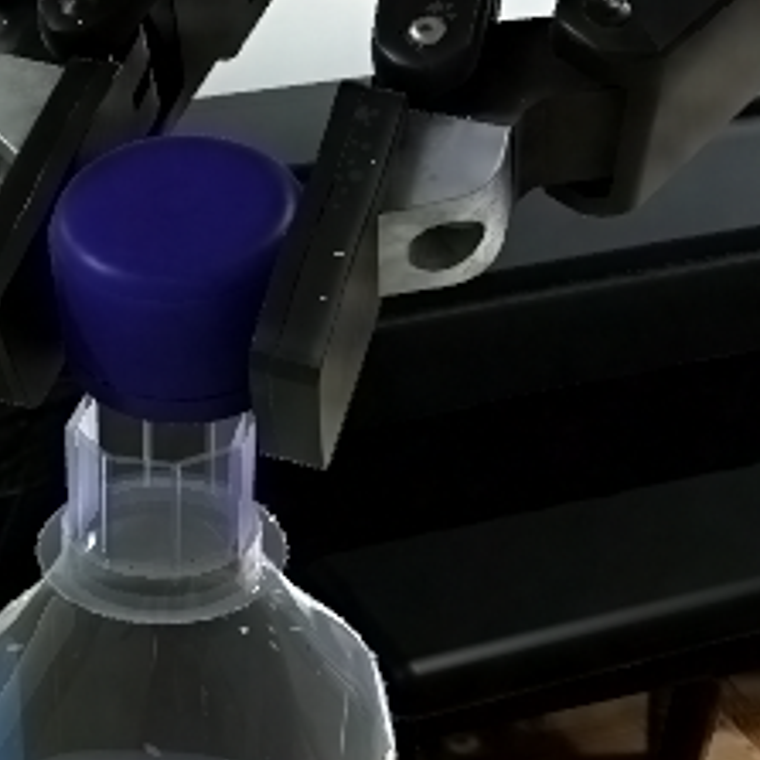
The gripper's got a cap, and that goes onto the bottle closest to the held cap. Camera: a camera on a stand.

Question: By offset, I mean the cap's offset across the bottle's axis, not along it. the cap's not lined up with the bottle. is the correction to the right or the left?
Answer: to the left
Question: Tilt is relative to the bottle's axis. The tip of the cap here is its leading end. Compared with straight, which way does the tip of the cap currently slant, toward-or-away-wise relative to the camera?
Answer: Away from the camera
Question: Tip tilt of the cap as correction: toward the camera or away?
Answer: As correction, the tip should be tilted 17° toward the camera.
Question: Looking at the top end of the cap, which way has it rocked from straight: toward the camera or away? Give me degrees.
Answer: Toward the camera, 17°
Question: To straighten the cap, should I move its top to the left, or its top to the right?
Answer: Top to the right
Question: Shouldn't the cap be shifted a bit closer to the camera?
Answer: No
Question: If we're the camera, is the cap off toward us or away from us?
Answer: toward us
